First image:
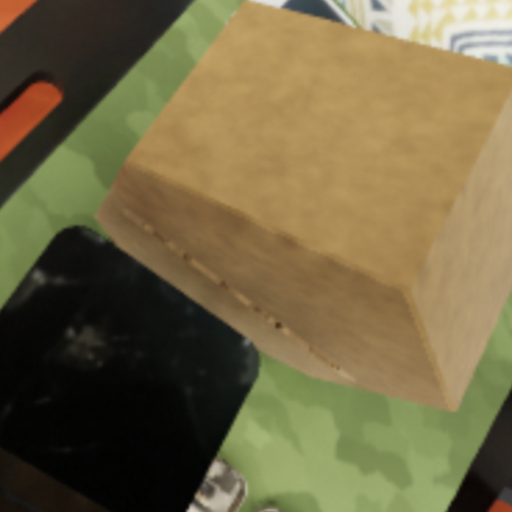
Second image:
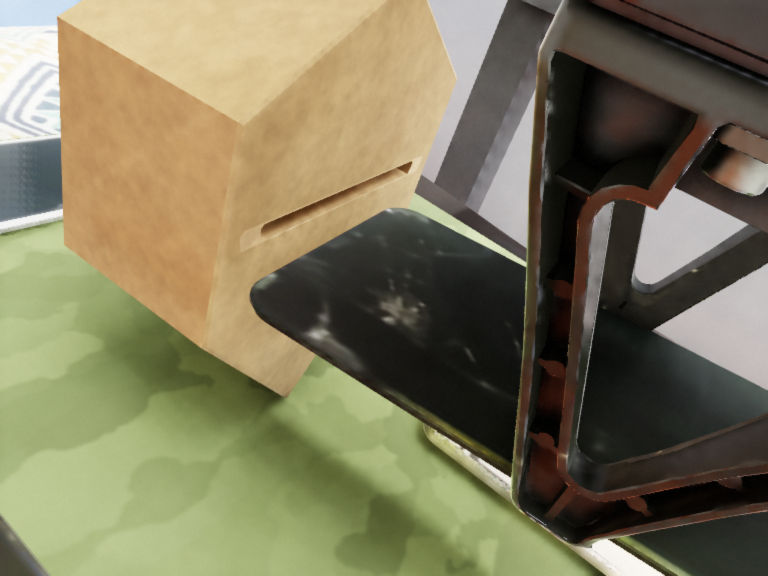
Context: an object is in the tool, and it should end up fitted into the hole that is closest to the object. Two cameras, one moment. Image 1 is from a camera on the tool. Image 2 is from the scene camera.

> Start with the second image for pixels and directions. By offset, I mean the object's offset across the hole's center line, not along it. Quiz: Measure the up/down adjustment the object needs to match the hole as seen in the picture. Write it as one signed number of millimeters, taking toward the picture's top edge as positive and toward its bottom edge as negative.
+13.7 mm
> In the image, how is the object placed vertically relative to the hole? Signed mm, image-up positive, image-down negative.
-13.7 mm
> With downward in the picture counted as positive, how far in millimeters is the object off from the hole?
+13.7 mm
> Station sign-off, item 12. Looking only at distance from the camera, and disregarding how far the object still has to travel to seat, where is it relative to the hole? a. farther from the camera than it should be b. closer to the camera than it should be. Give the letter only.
b
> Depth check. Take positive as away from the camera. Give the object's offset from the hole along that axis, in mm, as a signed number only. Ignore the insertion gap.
-14.0
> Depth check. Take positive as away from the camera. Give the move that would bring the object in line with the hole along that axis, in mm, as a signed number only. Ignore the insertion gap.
+14.0
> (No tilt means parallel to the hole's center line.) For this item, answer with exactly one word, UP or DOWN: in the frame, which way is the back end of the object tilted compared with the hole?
UP
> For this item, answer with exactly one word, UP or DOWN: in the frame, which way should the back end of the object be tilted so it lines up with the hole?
DOWN
